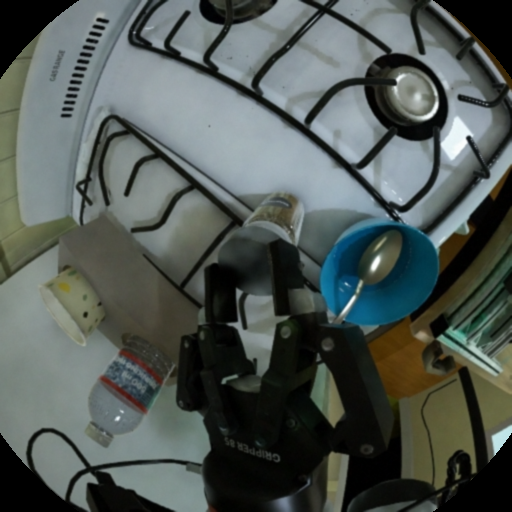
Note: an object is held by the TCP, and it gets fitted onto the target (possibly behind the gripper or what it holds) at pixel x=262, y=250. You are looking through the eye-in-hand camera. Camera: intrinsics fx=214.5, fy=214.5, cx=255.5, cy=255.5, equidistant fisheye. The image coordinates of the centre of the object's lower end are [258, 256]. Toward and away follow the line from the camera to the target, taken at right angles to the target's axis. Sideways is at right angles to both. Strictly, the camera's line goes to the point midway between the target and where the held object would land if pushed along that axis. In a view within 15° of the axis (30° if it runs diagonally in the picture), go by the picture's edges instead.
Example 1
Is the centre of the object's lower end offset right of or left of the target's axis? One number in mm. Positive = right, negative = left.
0

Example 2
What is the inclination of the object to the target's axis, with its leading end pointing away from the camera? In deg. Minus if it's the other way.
-9

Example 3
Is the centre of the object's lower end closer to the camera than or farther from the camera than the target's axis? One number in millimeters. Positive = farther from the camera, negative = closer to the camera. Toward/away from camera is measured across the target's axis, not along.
0
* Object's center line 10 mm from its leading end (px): [253, 266]
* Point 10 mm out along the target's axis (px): [259, 257]
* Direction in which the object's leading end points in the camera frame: [0.32, -0.60, 0.73]
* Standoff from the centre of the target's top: 9 mm
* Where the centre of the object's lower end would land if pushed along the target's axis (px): [262, 249]
